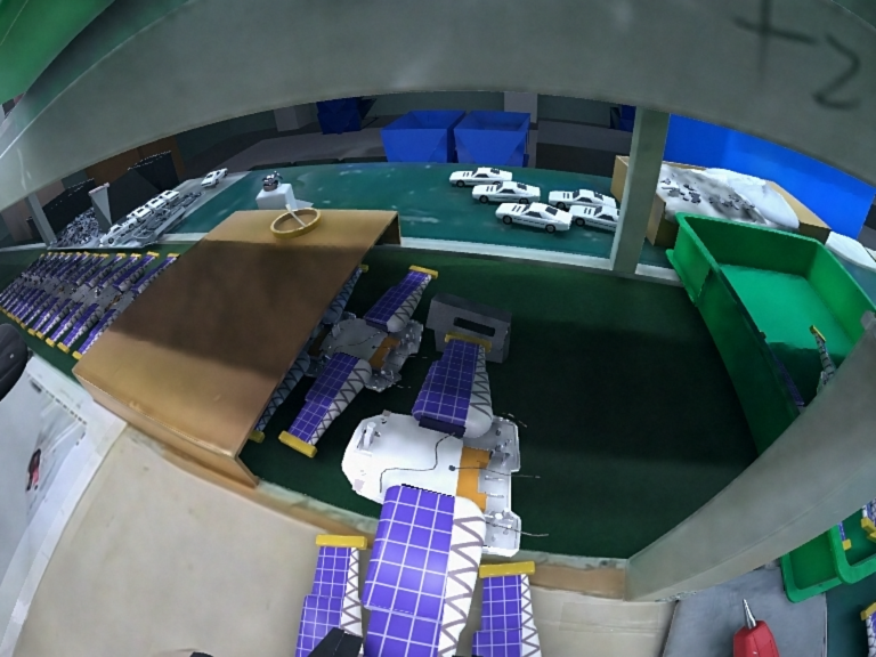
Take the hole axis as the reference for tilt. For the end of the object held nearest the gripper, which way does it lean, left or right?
right
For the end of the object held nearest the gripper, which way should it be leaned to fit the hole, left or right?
left
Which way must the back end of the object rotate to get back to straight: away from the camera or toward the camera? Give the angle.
Toward the camera, 2.5°
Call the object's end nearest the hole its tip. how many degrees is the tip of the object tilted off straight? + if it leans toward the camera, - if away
+2.5°
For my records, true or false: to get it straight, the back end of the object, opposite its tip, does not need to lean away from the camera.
True
